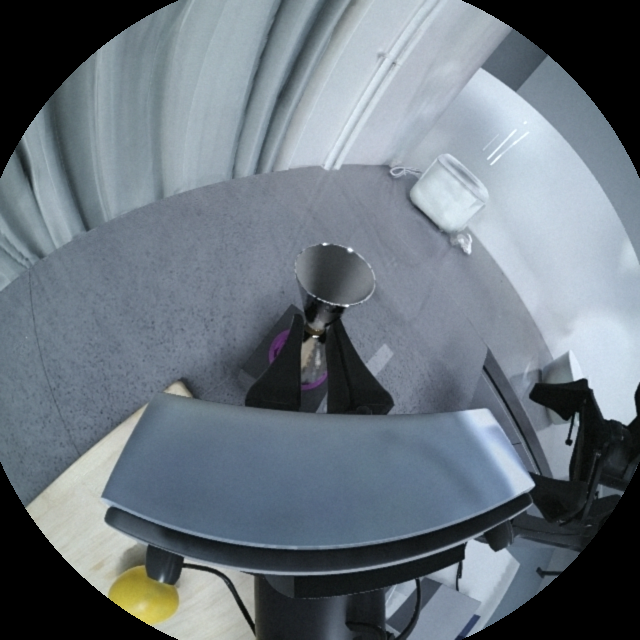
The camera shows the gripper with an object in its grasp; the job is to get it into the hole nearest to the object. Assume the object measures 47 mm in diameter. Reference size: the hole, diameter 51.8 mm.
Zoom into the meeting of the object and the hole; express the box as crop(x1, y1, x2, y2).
crop(200, 230, 440, 470)
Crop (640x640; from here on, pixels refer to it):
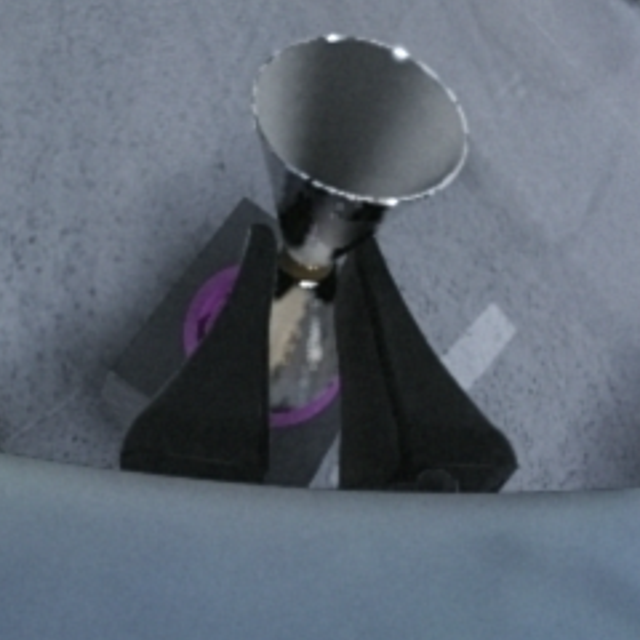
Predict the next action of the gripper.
Tilt the object's rear end 10.6° right and 3.5° toward the bottom of the picture, pivoting on its leading end. Shift the object 2.2 mm right and 5.4 mm toward the top of the picture. Then guide it straight in.
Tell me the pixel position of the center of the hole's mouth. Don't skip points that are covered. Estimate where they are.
(268, 341)
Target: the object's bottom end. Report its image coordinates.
(274, 344)
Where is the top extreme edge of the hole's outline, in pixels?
(270, 275)
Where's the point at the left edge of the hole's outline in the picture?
(196, 330)
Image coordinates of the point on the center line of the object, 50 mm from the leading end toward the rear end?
(301, 273)
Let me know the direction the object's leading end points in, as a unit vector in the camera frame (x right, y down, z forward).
[-0.20, 0.52, 0.83]
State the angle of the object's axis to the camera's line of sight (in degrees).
23.6°
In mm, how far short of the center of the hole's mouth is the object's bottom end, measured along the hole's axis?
13.0 mm
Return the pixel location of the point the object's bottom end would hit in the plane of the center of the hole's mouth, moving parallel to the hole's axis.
(262, 355)
